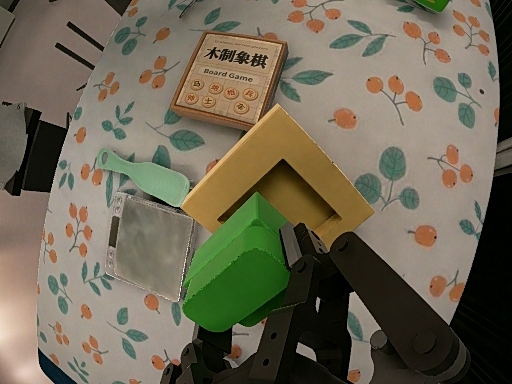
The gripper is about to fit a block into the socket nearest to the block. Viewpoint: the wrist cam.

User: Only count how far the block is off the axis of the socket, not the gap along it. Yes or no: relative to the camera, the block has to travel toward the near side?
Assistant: Yes
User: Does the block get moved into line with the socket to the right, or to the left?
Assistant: right
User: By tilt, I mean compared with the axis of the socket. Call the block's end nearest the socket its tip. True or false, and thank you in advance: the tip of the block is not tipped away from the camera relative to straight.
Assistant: False
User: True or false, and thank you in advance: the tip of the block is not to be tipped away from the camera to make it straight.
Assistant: True
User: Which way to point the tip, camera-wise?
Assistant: Toward the camera.
